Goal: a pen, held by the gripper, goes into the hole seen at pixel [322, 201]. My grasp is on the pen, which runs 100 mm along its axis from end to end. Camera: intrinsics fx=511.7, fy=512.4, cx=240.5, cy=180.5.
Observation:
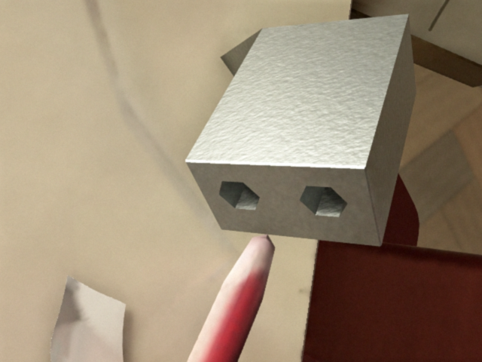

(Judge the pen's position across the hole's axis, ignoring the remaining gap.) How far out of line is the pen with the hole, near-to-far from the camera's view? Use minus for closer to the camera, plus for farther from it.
+3.7 mm
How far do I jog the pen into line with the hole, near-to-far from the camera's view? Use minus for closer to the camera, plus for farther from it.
-3.7 mm
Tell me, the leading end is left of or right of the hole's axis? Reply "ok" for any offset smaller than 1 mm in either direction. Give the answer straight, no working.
Left
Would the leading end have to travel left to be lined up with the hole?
No
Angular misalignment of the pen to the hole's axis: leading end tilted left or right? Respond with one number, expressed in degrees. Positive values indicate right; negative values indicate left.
1
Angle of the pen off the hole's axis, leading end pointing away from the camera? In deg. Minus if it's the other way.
-3
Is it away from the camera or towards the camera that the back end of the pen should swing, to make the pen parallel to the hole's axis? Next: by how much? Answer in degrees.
Towards, 3 degrees
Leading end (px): (267, 234)
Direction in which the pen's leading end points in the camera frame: [0.38, -0.75, 0.54]
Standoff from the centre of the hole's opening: 10.5 mm
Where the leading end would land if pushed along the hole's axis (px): (282, 197)
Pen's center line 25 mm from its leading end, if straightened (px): (224, 340)
